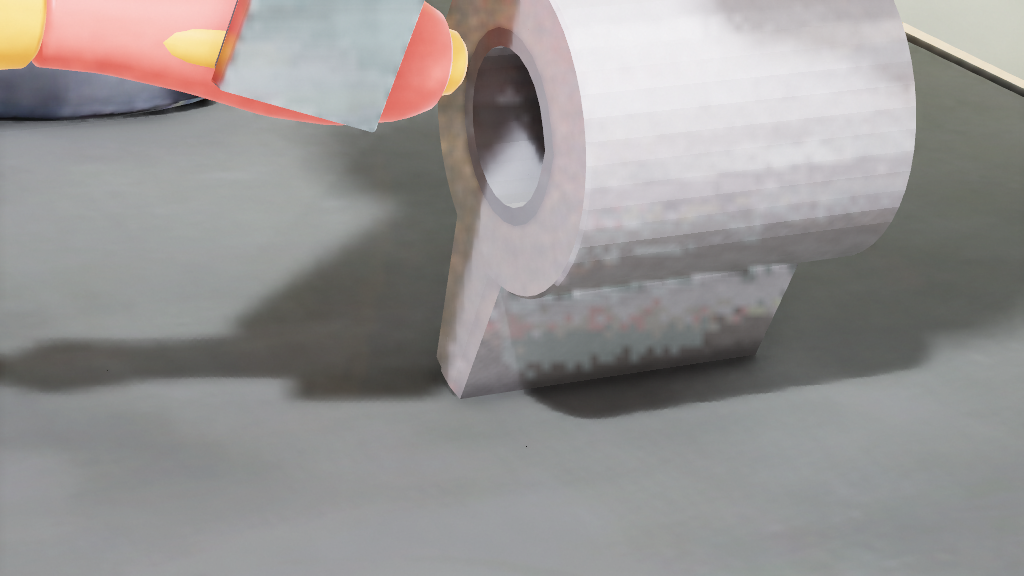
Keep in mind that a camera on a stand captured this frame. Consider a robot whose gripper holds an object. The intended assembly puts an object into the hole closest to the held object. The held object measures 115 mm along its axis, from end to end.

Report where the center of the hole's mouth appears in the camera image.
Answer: [508, 127]
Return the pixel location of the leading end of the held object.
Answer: [463, 64]
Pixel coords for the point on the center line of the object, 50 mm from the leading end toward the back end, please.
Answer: [127, 27]
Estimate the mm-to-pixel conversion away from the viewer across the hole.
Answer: 2.9
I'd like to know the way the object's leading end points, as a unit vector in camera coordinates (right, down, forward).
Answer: [0.90, 0.07, 0.42]
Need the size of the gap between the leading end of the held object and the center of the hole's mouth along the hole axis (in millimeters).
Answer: 9.6 mm
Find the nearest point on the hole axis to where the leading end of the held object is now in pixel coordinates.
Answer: [448, 133]
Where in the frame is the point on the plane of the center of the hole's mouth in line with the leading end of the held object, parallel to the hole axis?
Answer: [523, 58]
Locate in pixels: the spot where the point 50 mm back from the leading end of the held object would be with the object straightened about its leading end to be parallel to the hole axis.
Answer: [128, 96]
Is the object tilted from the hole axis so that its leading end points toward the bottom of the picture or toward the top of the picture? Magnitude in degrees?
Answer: down, 10.8°
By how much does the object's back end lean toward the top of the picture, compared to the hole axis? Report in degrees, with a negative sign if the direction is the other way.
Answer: +10.8
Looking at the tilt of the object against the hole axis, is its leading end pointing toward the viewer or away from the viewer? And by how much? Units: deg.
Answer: toward, 0.2°
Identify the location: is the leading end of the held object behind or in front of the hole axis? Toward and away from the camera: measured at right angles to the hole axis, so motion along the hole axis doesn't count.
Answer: in front
